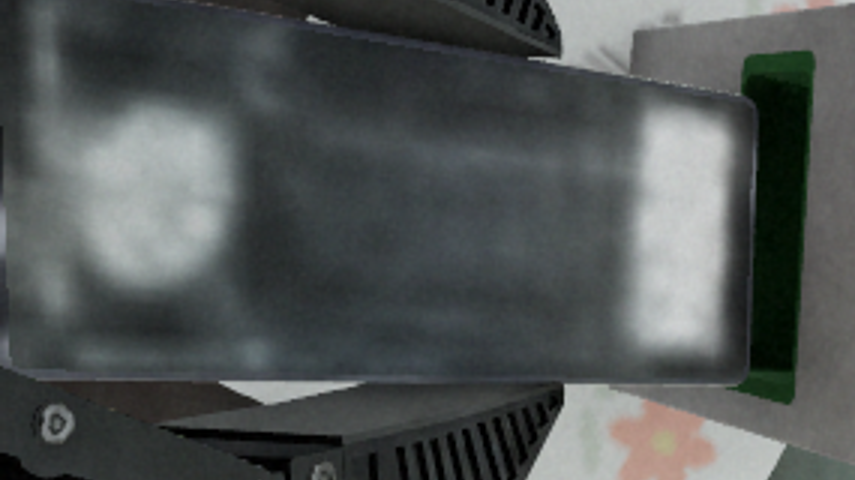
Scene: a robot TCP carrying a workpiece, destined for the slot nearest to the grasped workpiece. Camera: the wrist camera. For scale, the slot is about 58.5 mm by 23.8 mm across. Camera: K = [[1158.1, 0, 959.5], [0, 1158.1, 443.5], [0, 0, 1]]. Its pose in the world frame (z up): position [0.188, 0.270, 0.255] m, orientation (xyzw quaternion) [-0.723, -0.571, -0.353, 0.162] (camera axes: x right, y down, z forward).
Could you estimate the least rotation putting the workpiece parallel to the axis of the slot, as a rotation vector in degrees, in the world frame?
[-8, 2, -1]
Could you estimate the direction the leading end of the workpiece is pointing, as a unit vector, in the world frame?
[0.25, 0.96, 0.14]
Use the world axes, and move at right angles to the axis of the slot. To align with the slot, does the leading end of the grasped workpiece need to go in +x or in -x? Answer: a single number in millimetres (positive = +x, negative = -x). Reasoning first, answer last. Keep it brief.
Move down in the image ≈ -3.6 mm, along [0.96, -0.28, -0.03]
Move away from the camera ≈ -3.5 mm, along [-0.03, 0.01, -1.00]
x: -3.6 × 0.96 + -3.5 × -0.03 = -3.4 mm
Final answer: -3.4
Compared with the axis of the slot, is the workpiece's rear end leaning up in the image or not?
no
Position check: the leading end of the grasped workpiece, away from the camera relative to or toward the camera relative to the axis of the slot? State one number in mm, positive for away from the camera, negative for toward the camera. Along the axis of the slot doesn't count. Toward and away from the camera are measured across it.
3.5
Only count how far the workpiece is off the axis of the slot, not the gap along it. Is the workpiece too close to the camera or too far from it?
Too far
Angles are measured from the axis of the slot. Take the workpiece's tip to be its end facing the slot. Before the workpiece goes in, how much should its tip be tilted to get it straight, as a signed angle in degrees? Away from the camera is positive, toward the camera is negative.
+8°
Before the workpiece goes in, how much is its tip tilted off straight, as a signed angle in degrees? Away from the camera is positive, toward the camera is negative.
-8°
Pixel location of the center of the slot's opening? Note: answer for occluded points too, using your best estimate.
(768, 227)
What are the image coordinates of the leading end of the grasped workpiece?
(737, 242)
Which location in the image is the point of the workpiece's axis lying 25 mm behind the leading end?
(610, 231)
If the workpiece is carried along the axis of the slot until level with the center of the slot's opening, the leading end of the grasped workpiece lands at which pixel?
(756, 244)
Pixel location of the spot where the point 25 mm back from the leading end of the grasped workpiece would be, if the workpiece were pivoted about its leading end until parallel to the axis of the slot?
(618, 228)
